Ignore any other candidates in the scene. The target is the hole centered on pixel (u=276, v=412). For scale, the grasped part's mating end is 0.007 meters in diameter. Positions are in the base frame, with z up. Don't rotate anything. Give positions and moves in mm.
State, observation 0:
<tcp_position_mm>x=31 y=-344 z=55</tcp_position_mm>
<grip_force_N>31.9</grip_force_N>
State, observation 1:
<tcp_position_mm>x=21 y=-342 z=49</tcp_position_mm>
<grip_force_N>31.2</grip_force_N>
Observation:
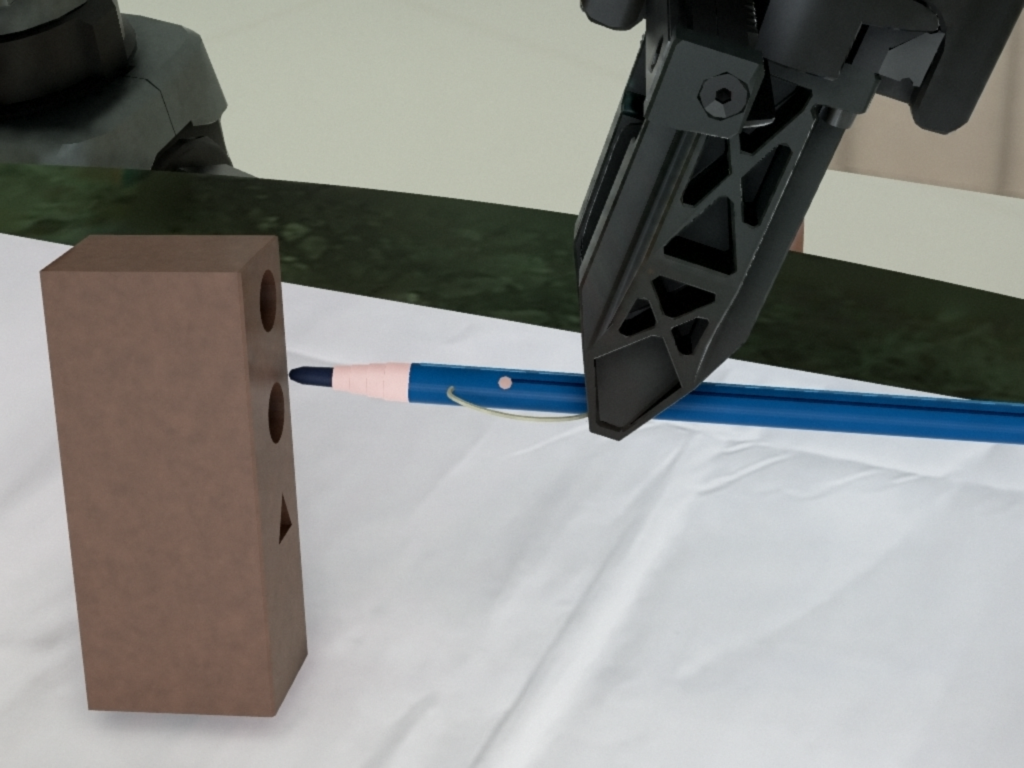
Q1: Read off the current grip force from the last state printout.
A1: 31.2 N
